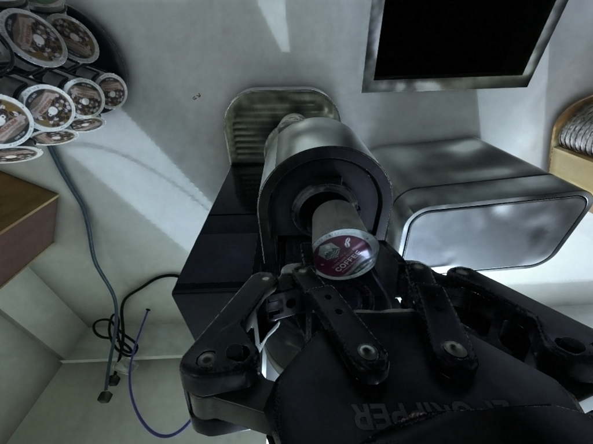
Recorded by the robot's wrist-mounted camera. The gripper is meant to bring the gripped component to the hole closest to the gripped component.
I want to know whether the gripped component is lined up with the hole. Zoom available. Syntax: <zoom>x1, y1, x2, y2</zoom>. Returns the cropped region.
<zoom>270, 140, 390, 260</zoom>
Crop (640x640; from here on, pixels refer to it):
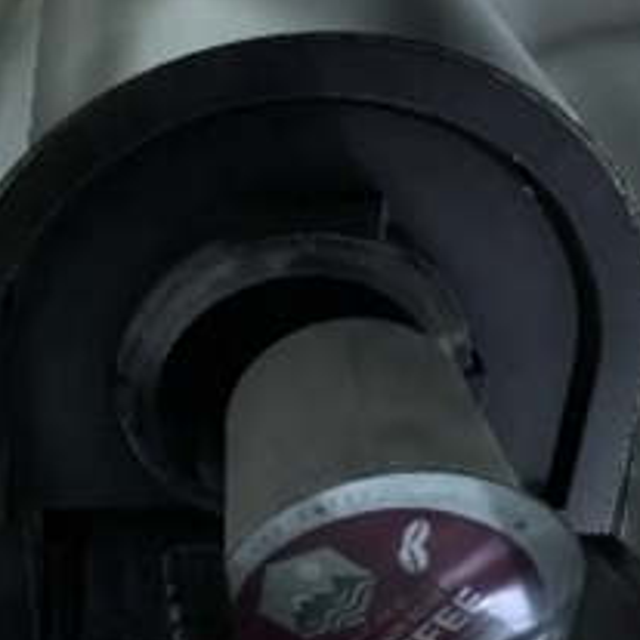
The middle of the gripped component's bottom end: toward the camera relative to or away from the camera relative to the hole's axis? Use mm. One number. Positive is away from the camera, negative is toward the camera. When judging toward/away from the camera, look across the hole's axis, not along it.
-0.1
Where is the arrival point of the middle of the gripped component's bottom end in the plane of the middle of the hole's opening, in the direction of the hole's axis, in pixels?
x=337, y=389
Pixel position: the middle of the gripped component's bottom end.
x=345, y=416
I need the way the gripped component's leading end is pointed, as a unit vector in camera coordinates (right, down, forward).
[-0.02, -0.61, 0.79]
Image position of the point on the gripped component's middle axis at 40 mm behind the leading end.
x=389, y=595
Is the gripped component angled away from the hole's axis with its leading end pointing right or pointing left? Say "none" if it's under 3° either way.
none
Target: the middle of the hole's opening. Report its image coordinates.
x=296, y=399
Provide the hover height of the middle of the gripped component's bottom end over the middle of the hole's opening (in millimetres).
7.6 mm
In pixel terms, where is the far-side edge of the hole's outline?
x=324, y=505
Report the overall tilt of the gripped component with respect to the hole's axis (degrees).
1°
